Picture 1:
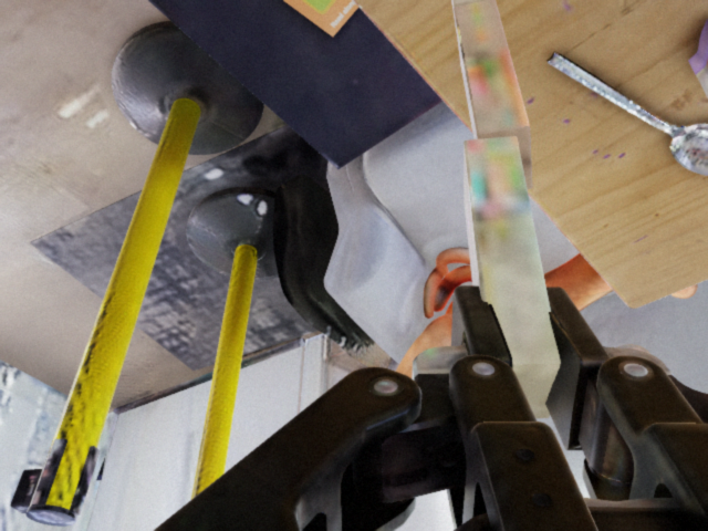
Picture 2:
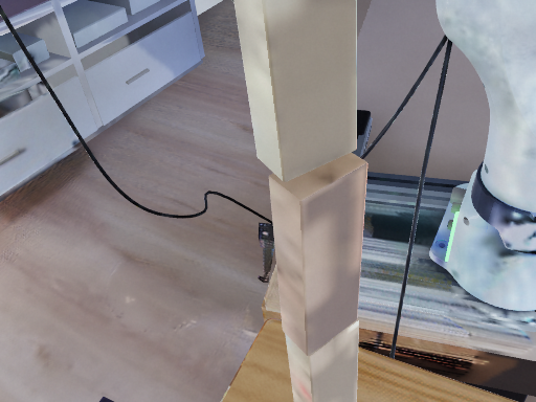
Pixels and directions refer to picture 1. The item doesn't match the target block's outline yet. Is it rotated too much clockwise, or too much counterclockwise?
It's rotated too much clockwise.
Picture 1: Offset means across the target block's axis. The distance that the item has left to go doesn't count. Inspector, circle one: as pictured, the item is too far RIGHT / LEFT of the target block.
Left
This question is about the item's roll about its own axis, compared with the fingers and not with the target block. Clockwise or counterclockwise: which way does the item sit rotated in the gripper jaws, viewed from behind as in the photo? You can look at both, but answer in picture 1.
Counterclockwise
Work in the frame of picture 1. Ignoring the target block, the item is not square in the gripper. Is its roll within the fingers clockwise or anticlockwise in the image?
Anticlockwise
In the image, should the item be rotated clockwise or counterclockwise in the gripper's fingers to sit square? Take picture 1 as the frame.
clockwise
